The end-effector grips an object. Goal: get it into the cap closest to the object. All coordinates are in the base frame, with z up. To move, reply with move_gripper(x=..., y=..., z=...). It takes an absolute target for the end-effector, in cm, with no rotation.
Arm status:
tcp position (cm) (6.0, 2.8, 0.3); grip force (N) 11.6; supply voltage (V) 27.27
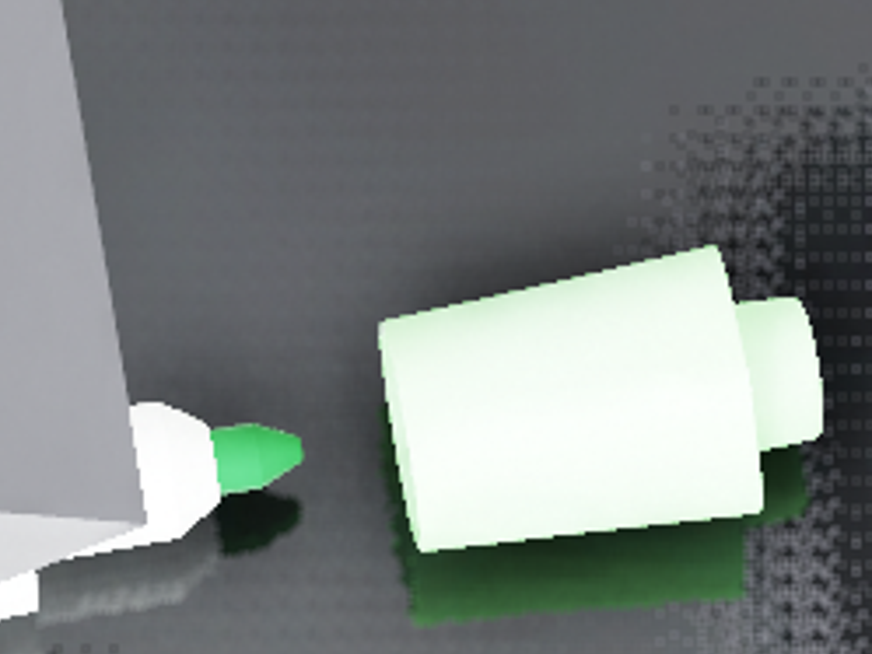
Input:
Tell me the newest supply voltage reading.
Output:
27.27 V
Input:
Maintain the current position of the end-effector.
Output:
move_gripper(x=6.0, y=2.8, z=0.3)
